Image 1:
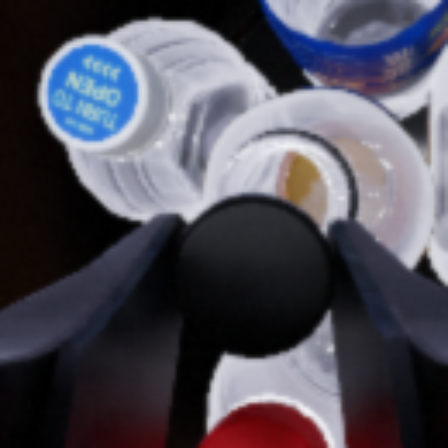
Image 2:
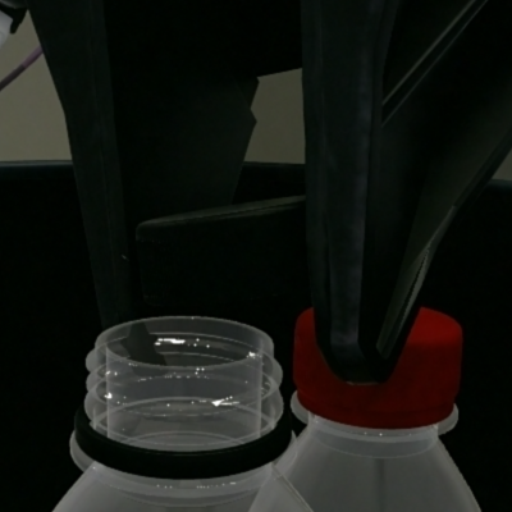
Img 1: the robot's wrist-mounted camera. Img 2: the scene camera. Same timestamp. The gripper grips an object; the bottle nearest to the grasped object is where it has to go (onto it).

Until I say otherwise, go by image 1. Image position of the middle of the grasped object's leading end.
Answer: (254, 270)
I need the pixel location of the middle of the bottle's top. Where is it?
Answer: (274, 201)
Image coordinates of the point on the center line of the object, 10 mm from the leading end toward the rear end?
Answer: (253, 277)
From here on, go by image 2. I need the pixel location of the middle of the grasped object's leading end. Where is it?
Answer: (245, 286)
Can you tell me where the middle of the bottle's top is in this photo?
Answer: (184, 339)
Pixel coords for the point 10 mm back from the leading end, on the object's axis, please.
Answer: (235, 218)
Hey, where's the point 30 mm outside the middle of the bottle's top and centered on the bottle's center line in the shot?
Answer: (185, 120)
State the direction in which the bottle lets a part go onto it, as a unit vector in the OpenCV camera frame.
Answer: [0.00, 0.96, 0.27]
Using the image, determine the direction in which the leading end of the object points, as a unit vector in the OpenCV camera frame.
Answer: [0.15, 0.98, 0.13]
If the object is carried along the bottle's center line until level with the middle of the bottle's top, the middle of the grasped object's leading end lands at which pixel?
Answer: (244, 319)
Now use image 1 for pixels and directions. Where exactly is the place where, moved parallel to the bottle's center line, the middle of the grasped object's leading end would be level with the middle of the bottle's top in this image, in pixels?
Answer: (260, 267)
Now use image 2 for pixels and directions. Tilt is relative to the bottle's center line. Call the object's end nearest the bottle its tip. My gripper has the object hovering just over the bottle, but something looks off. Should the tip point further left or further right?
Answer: Further left.
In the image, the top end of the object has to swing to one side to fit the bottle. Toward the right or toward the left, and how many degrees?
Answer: Toward the right, 9°
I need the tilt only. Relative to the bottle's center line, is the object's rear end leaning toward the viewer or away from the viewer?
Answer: Away
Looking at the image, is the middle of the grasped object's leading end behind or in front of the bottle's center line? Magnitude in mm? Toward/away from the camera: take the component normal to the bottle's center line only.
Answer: 10.4 mm behind
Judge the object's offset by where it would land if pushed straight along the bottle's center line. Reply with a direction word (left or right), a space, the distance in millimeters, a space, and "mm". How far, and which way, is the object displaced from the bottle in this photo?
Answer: right 8.7 mm
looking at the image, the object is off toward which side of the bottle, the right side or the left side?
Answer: the right side
